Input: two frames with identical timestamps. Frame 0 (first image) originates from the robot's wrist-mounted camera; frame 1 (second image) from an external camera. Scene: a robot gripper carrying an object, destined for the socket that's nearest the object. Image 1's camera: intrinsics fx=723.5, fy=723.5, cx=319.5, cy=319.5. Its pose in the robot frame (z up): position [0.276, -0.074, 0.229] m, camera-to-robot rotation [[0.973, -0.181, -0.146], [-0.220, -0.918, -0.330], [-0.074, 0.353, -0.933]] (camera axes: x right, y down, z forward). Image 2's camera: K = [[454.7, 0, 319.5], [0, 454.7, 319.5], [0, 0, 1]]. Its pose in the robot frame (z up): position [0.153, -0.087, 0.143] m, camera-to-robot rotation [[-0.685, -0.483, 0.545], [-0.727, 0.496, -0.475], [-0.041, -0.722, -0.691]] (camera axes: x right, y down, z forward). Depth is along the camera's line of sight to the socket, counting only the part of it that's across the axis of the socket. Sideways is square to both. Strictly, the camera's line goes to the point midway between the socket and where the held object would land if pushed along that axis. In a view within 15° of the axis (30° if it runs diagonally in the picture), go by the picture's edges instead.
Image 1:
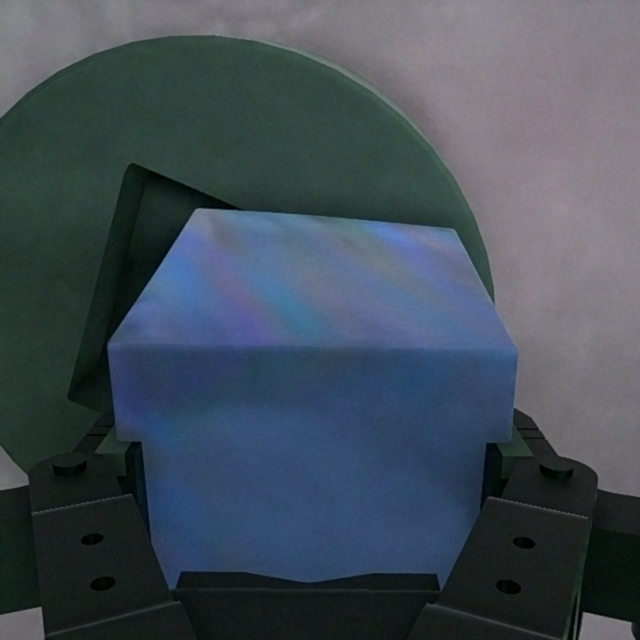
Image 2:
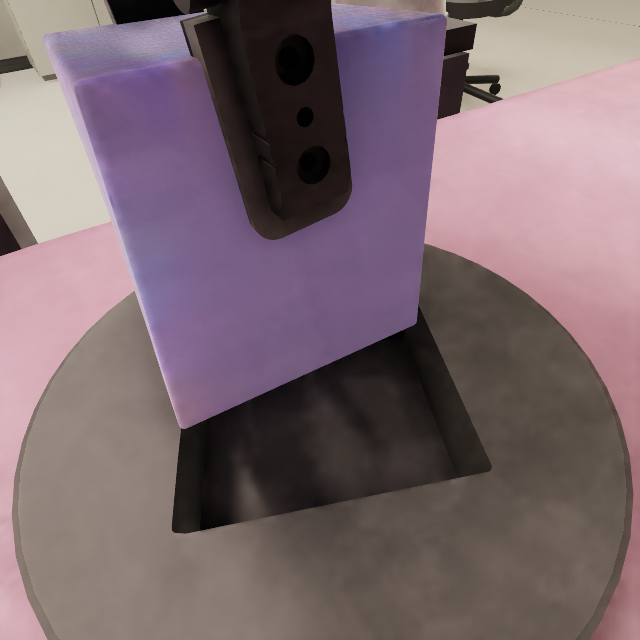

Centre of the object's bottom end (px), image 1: [321, 343]
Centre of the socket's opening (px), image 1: [211, 335]
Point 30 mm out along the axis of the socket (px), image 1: [185, 380]
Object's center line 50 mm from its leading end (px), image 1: [321, 436]
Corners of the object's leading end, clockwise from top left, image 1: [194, 207], [463, 221], [433, 462], [197, 450]
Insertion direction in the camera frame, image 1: [0.07, -0.35, 0.93]
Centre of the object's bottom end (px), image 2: [265, 307]
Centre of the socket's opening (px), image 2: [317, 382]
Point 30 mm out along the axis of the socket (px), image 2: [311, 303]
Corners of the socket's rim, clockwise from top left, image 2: [190, 313], [409, 285], [499, 480], [171, 534]
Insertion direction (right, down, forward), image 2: [0.04, 0.72, 0.69]
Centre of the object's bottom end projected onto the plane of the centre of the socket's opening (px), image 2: [267, 318]
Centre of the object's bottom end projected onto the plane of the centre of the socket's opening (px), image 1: [323, 337]
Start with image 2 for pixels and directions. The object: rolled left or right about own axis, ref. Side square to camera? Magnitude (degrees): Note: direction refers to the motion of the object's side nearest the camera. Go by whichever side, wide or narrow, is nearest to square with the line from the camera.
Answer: Right, 15.6 deg
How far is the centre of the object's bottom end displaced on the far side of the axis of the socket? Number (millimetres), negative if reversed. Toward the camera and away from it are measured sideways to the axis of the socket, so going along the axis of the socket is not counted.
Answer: +29
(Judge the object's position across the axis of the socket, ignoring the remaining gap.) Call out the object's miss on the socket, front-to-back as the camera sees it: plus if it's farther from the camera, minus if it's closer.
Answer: +29 mm
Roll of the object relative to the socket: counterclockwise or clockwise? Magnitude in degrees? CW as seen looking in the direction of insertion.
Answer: Counterclockwise, 19.1 deg
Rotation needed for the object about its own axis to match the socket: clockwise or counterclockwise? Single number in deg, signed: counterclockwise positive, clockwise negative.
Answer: -19.1
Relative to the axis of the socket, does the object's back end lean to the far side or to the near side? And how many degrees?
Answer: Far side, 3.8 deg
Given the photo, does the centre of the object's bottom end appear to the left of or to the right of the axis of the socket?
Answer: Left
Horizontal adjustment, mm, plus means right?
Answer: 12 mm
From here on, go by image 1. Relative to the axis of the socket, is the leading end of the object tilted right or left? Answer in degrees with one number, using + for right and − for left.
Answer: -3.8
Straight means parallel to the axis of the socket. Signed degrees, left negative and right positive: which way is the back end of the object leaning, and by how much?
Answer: +3.8°
